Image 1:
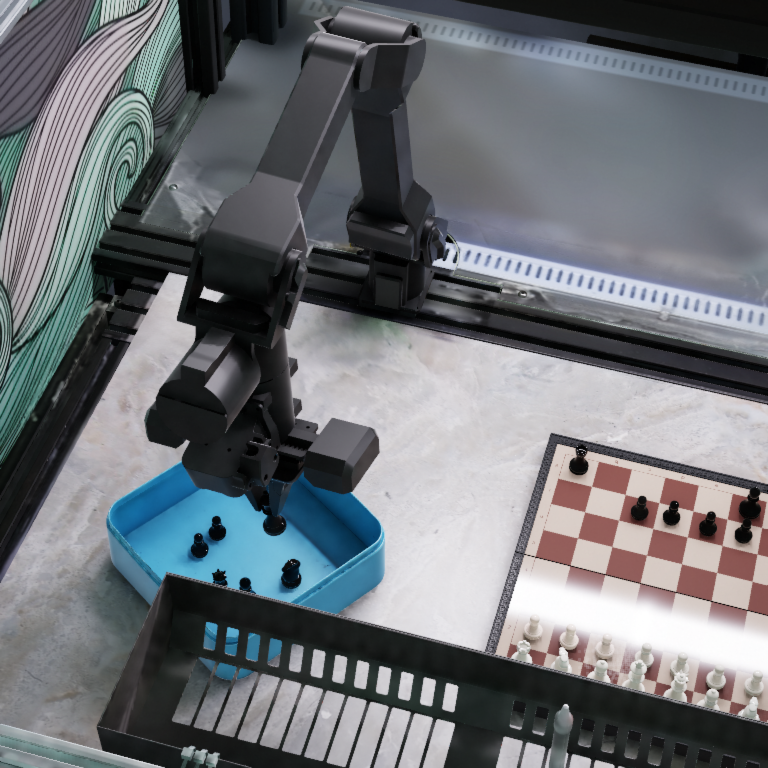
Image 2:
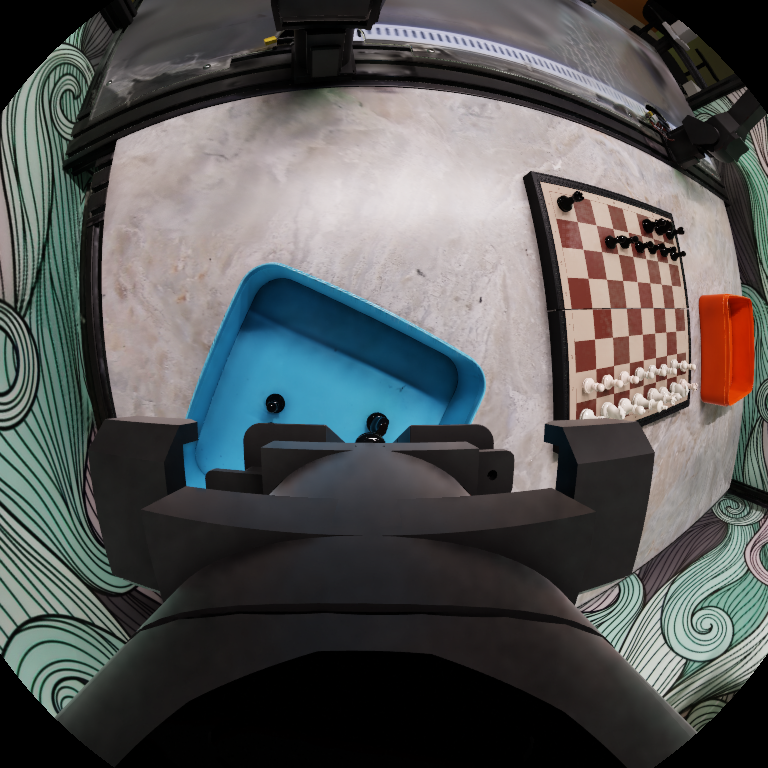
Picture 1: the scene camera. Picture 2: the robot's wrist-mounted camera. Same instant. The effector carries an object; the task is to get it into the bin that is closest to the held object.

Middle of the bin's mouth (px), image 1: (245, 521)
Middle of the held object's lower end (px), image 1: (275, 527)
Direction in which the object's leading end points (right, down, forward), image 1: [0.12, 0.67, 0.73]
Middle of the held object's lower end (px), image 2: (370, 446)
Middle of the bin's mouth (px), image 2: (321, 440)
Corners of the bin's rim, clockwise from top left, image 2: (256, 253), (494, 370), (384, 580), (165, 495)
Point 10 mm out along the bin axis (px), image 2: (321, 444)
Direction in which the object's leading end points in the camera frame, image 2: [-0.03, -0.16, 0.99]
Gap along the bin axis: 11.3 mm
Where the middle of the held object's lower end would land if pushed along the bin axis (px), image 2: (367, 441)
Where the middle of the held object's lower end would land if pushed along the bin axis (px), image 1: (275, 535)
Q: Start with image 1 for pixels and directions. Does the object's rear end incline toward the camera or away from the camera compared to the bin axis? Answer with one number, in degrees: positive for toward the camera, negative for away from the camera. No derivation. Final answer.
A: -1
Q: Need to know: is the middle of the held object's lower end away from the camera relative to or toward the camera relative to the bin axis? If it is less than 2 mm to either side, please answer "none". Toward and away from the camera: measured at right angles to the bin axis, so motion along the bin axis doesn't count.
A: Toward
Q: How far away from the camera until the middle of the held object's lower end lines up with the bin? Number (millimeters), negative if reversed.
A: 16.2
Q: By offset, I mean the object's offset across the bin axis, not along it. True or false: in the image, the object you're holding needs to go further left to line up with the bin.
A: True
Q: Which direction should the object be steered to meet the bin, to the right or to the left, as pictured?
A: It should be steered to the left.
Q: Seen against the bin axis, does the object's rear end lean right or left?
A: Left
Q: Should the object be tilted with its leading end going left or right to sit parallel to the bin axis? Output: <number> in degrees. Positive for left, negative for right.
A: 8
